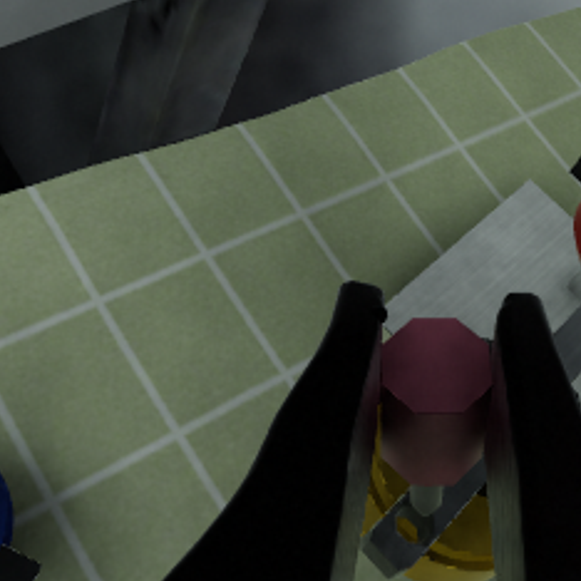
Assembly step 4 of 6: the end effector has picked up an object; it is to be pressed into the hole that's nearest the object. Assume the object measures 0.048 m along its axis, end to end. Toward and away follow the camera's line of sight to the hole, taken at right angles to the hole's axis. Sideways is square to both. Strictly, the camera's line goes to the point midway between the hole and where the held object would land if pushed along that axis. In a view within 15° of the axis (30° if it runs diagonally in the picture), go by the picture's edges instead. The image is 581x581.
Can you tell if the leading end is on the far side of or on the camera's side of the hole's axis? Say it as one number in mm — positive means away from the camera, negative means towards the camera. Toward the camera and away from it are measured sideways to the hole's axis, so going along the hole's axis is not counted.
0
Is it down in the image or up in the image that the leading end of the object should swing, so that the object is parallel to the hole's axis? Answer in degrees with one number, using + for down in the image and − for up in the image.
-16
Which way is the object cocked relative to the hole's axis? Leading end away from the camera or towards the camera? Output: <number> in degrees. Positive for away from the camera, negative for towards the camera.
14
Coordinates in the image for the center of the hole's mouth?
(414, 523)
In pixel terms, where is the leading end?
(424, 510)
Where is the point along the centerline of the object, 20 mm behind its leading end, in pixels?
(429, 457)
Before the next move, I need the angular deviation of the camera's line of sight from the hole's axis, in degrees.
30
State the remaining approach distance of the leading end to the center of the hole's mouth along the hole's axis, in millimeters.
5 mm
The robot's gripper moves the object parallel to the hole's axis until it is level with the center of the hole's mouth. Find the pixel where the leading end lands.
(414, 519)
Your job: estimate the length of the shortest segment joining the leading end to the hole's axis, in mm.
1
